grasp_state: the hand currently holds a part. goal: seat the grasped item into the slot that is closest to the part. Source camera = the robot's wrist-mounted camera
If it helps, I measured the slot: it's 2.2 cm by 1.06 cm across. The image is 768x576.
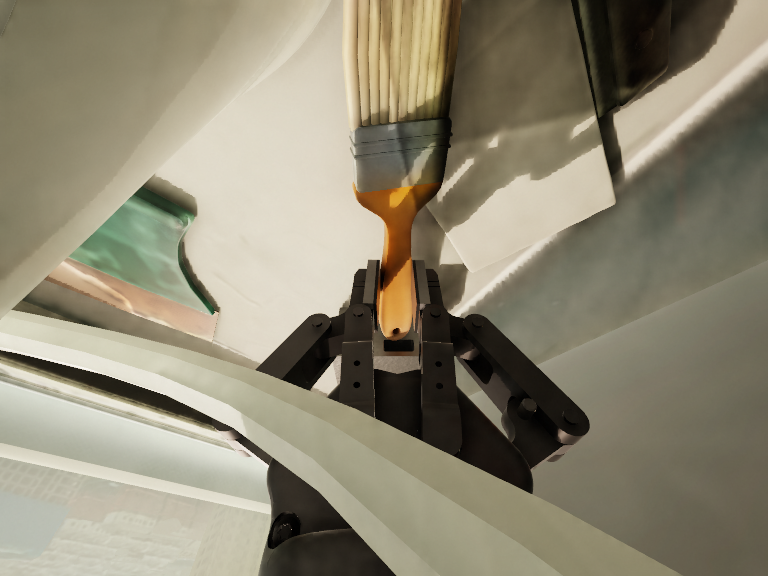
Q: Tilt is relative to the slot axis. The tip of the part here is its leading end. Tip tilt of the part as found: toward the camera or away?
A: As found, the tip is tilted 3° away from the camera.

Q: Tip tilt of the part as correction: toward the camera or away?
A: As correction, the tip should be tilted 3° toward the camera.

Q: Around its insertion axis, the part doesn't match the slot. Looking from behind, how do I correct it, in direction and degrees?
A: Clockwise by 14°

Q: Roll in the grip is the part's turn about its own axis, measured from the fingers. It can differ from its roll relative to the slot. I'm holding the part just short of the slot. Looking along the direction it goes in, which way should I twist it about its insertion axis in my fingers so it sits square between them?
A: Clockwise

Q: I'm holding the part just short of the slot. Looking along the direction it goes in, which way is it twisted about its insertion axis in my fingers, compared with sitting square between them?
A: Counterclockwise

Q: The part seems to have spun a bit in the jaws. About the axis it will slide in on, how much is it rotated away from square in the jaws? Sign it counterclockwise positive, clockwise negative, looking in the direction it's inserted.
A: 14°

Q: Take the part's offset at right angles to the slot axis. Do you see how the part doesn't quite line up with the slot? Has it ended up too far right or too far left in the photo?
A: It's ended up too far left.

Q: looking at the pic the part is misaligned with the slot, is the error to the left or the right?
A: to the left

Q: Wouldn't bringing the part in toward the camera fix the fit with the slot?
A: Yes

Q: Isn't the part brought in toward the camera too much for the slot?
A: No

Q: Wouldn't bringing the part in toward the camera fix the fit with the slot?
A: Yes
